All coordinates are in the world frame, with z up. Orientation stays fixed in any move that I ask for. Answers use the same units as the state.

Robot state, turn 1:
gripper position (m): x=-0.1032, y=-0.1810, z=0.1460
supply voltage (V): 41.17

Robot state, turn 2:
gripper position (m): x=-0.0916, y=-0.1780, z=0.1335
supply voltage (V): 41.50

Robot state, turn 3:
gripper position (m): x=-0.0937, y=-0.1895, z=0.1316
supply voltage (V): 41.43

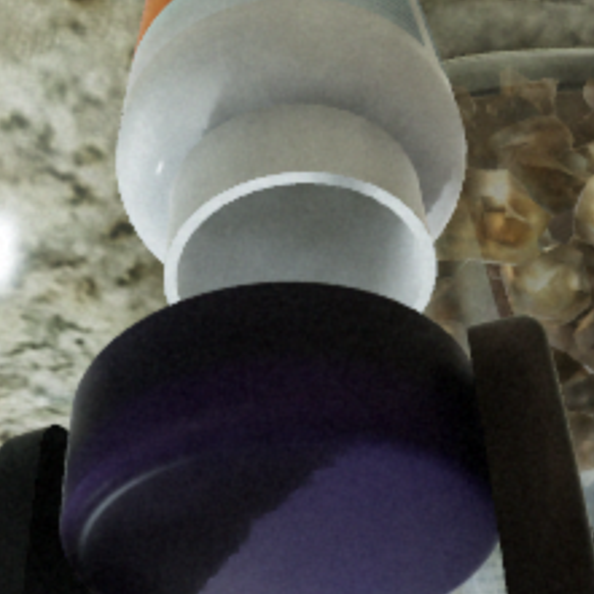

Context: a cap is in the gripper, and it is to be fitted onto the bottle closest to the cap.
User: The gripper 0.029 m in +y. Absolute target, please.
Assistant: x=-0.0937, y=-0.1605, z=0.1316
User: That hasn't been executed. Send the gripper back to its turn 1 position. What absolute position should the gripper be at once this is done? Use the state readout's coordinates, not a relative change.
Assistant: x=-0.1032, y=-0.1810, z=0.1460
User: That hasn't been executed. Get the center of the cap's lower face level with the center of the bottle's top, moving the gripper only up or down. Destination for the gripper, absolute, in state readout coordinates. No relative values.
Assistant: x=-0.0937, y=-0.1895, z=0.1038
